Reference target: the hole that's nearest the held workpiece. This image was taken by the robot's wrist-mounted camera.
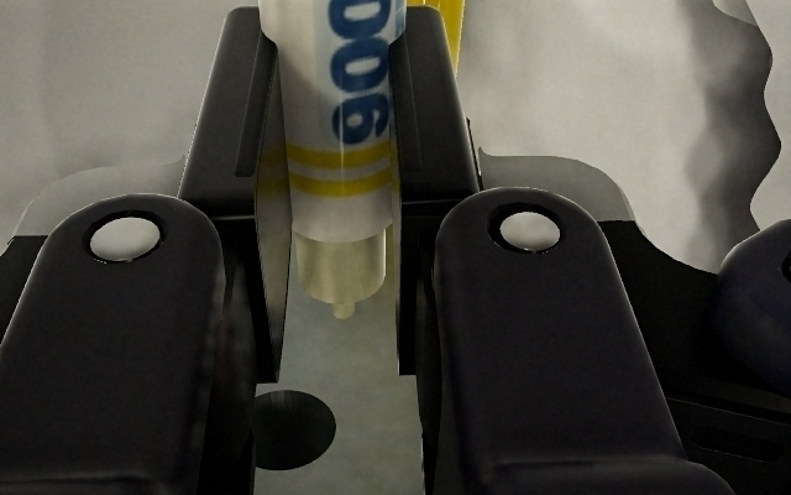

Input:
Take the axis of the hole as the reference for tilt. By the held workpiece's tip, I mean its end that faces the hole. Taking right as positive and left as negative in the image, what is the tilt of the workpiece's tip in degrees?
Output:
2°
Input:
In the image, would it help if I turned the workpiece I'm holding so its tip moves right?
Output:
No
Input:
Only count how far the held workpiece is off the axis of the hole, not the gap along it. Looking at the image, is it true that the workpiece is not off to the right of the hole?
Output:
No
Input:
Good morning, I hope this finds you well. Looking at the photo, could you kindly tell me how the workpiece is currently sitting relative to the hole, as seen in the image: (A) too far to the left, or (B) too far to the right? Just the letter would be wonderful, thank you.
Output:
B
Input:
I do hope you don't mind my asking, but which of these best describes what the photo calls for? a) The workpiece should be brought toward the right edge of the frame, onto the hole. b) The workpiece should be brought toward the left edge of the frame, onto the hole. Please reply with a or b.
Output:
b
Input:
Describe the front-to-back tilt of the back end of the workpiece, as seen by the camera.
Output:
Leaning toward the camera
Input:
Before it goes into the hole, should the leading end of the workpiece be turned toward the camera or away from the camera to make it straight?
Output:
toward
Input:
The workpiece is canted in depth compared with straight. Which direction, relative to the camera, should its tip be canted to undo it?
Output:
Toward the camera
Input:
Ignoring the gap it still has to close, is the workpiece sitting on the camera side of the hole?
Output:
No
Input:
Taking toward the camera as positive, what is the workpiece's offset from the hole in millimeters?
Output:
-2.9 mm
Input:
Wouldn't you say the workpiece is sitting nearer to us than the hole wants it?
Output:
No
